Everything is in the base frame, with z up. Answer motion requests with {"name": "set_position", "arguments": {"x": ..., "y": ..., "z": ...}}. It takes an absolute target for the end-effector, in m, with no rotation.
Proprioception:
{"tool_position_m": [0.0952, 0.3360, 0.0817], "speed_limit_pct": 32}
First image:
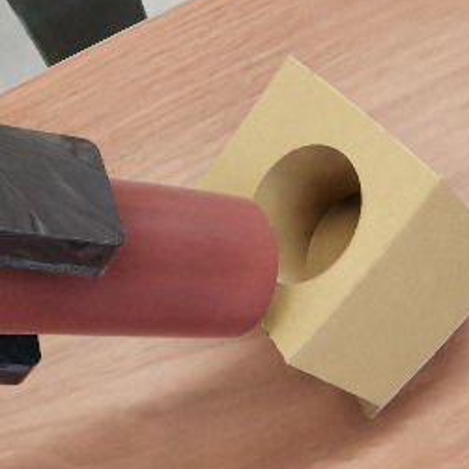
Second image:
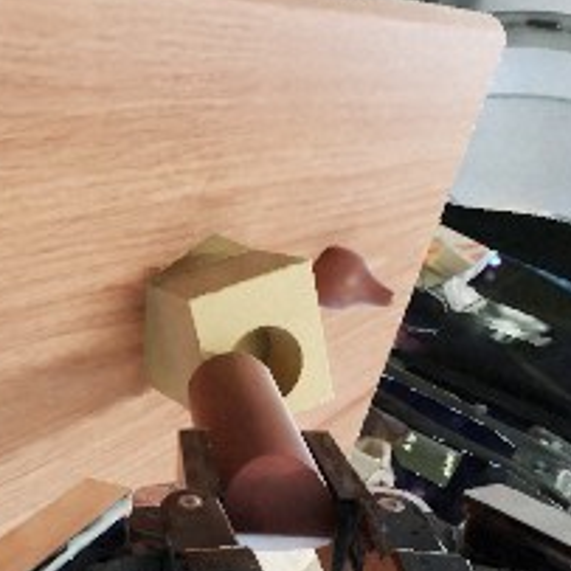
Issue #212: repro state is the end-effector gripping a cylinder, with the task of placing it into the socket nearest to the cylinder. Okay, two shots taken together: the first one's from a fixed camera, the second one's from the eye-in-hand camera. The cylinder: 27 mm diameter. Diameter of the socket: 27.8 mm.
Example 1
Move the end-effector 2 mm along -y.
{"name": "set_position", "arguments": {"x": 0.0952, "y": 0.3340, "z": 0.0817}}
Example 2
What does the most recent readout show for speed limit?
32%
